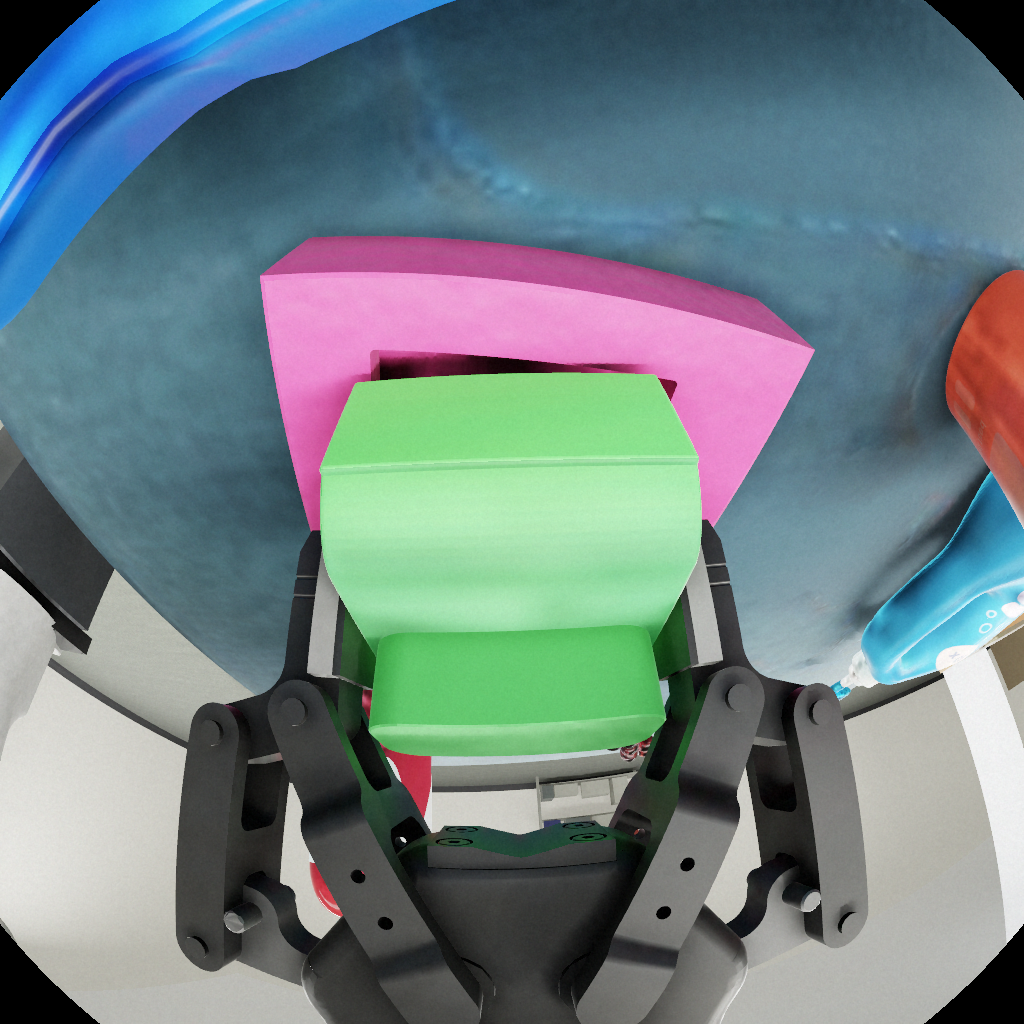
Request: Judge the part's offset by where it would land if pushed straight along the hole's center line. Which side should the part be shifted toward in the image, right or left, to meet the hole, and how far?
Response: Right, 1 mm

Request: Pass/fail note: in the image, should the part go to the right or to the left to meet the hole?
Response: To the right

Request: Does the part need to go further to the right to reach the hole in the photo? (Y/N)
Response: Y

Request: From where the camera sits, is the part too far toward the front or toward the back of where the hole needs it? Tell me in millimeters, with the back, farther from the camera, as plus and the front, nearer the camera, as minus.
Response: -3 mm

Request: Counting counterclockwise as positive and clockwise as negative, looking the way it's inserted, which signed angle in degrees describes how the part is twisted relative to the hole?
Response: 9°
